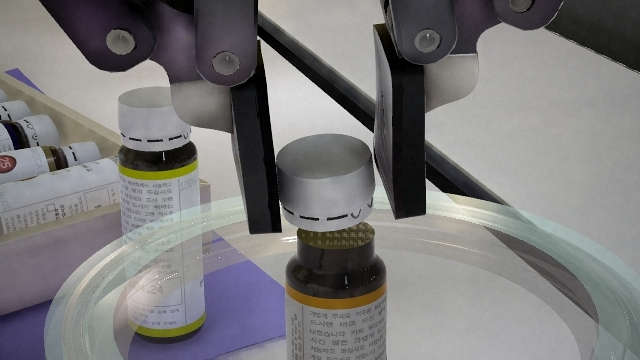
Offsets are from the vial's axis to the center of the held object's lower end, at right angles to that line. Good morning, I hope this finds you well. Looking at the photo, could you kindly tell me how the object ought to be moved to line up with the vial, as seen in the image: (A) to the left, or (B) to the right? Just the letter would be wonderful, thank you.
B
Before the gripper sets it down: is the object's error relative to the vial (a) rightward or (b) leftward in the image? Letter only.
b
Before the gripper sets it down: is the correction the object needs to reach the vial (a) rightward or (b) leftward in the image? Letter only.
a
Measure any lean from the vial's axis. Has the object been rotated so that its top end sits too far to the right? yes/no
no
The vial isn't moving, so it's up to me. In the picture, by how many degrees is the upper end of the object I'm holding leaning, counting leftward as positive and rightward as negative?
4.0°
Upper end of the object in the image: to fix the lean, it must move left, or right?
right
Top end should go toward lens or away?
away
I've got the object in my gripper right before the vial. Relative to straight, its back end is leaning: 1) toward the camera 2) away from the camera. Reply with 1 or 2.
1
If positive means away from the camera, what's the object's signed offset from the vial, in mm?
-5.6 mm
